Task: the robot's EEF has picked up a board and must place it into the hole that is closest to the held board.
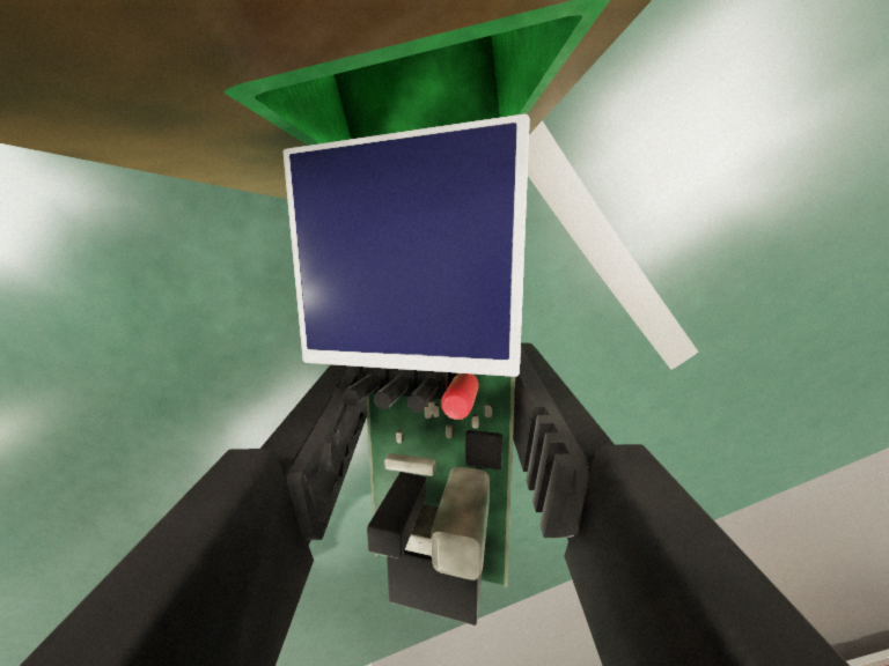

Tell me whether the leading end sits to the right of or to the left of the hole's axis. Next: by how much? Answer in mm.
0.4 mm left

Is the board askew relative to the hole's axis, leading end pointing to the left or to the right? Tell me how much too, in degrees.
10.4° right

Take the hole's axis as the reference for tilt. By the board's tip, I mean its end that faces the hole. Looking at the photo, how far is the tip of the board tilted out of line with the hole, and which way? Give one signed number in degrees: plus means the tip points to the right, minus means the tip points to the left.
10.4°

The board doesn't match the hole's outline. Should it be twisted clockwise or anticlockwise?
clockwise

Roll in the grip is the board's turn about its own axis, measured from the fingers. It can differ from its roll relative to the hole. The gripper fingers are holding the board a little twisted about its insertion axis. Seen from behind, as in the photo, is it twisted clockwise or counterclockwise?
Counterclockwise

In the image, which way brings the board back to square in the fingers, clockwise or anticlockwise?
clockwise

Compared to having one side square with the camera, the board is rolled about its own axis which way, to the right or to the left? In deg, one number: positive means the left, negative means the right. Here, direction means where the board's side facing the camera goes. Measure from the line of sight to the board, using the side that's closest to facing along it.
15.4

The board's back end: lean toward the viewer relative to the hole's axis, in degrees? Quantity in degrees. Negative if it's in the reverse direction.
11.4

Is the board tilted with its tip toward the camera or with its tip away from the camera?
It's tilted 11.4° with its tip away from the camera.

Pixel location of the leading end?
(433, 186)

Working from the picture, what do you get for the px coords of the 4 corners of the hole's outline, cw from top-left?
(250, 95), (586, 11), (501, 140), (360, 172)

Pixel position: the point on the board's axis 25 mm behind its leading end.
(435, 310)

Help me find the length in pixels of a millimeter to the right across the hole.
5.4

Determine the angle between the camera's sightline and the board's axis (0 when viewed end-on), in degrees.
71.2

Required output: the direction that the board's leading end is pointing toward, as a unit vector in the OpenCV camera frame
[-0.01, -0.99, -0.16]

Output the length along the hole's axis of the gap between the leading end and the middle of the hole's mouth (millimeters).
10.0

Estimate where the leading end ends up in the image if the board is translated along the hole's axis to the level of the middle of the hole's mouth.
(422, 127)

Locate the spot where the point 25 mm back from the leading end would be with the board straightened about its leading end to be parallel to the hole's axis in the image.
(455, 305)

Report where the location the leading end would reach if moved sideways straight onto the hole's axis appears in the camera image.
(435, 185)
